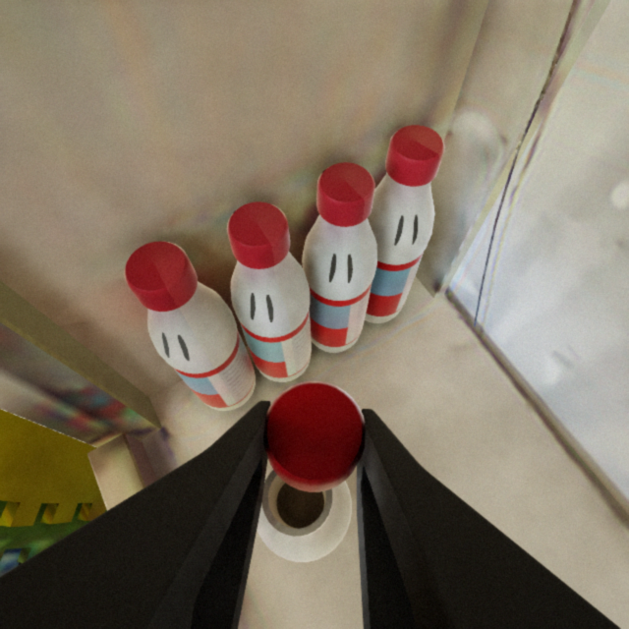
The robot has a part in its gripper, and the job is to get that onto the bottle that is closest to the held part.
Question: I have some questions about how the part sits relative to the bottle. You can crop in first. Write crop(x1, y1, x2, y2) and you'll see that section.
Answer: crop(180, 300, 450, 570)
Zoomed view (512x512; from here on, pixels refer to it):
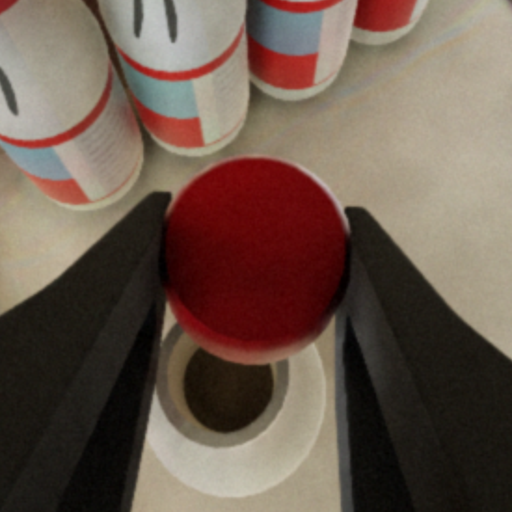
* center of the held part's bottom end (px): (253, 267)
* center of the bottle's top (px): (222, 372)
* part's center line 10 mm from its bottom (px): (254, 252)
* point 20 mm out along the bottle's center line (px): (216, 362)
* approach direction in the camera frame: [0.00, 0.45, 0.89]
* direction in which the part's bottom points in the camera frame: [-0.02, 0.45, 0.89]
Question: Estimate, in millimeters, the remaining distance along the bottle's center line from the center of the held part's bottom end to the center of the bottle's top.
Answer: Can't tell exactly when looking along the axis: about 19 to 34 mm. A side view would settle it.
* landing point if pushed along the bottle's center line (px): (254, 292)
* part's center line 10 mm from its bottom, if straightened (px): (253, 253)
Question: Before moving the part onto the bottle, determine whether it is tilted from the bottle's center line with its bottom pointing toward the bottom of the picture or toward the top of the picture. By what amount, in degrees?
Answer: 0.2° down
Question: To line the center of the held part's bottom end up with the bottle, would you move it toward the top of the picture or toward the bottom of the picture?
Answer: down
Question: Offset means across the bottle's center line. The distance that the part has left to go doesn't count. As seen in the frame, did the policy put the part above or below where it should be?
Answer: Above
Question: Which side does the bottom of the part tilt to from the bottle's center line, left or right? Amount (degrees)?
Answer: 1.1° left
